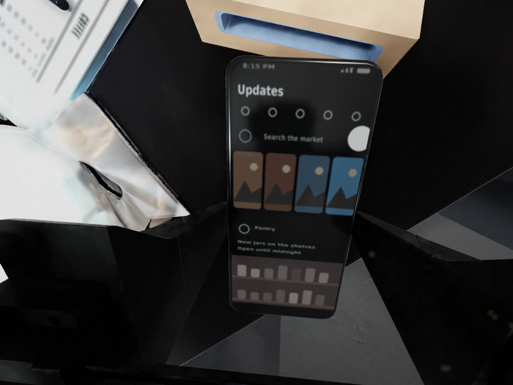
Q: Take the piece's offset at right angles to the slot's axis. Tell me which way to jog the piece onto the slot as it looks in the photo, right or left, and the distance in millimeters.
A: Left, 6.1 millimeters
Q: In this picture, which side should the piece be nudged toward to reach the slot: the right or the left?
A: It should be nudged toward the left.
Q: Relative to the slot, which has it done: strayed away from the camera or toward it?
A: toward
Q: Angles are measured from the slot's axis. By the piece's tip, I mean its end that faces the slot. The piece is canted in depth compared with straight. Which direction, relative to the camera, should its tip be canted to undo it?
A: Away from the camera
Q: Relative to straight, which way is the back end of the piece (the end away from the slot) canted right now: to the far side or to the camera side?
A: Far side
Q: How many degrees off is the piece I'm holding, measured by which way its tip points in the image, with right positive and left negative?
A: -11°
